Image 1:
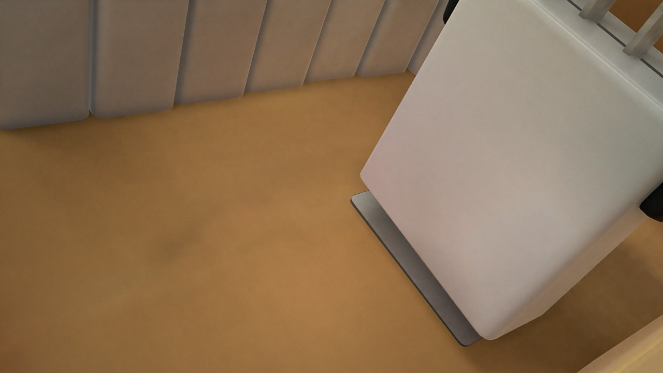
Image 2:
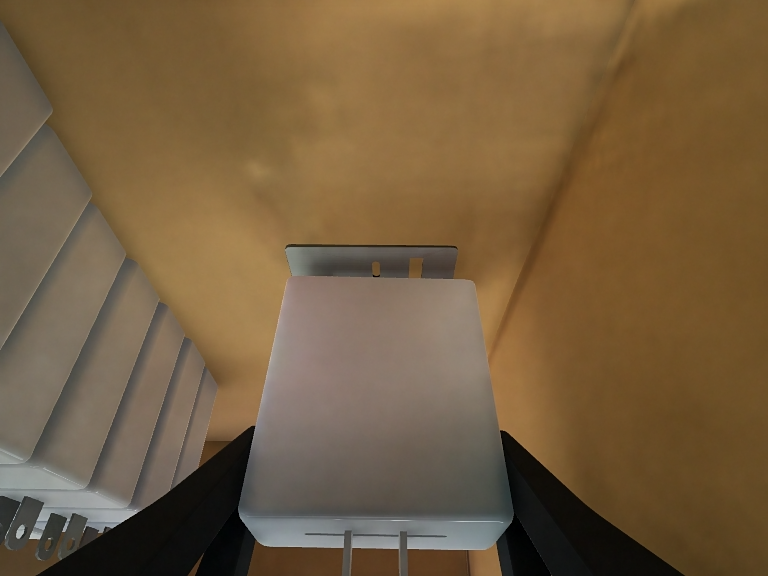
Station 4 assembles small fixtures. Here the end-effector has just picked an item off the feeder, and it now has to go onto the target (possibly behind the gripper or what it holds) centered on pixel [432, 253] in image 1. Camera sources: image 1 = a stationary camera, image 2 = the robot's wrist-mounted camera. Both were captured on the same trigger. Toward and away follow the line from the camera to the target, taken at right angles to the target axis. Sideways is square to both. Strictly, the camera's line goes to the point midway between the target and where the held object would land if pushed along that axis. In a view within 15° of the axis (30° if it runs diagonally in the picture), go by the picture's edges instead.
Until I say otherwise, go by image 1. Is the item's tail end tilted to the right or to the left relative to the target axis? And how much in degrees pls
2° right
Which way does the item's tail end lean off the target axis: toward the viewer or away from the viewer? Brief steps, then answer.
Leading end at (449,239)
50 mm back along its center line: (571,85)
If it were straight, that would be at (559,87)
The difference has a component of 9.2 px away from the viewer
At about 2.25 px/mm, that's 9.2 / 2.25 = 4.1 mm
Its tail end leans asin(4.1 / 50) = 5° that way, so its leading end points toward the viewer
=> away
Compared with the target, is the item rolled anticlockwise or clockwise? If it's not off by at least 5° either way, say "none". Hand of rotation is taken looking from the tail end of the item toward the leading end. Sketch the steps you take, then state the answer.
Across its leading end, its midline runs from (390,166) to (518,327)
Matched to the target, that would run from (388,166) to (520,326)
So it's rolled about 1° clockwise
=> none
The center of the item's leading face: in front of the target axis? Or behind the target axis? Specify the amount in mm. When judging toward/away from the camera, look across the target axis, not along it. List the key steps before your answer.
Image 1: leading end at (449,239), target at (432,253)
Image 2: leading end at (380,306), target at (371,271)
Let g be the gap along the axis, d the offset away from image 1's camera, and s the offset to the right in image 1
s ≈ 1.5 mm
In image 1 it looks 5.3 mm out along the axis: 0.72 g + 0.7 d = 5.3
In image 2 it looks 10.2 mm out along the axis: 0.78 g - 0.57 d - 0.27 s = 10.2
Solving: g = 10.9 mm, d = -3.7 mm
=> 3.7 mm in front
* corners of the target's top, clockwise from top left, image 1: (347,196), (407,177), (522,314), (463,348)
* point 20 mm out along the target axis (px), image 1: (465,206)
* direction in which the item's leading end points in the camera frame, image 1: [-0.37, 0.68, 0.64]
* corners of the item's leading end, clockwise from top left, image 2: (285,274), (476,278), (463,333), (296,329)
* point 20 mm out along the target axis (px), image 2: (370,326)
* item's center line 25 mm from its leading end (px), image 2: (379,379)
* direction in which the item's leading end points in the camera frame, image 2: [0.01, -0.74, 0.67]
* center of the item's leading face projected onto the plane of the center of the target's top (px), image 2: (381,277)
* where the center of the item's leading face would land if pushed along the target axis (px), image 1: (431,264)
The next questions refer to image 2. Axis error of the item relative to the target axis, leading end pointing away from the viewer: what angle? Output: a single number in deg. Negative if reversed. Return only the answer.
5
